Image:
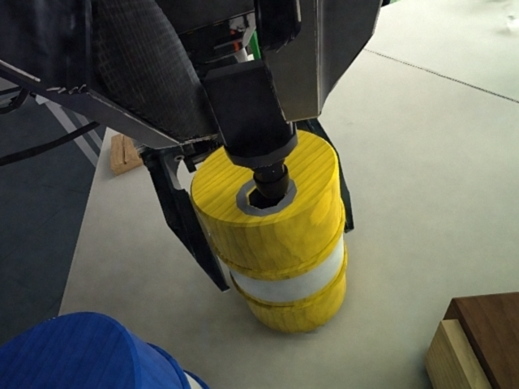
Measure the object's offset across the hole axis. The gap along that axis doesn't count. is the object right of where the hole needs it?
yes
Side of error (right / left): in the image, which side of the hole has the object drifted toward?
Right
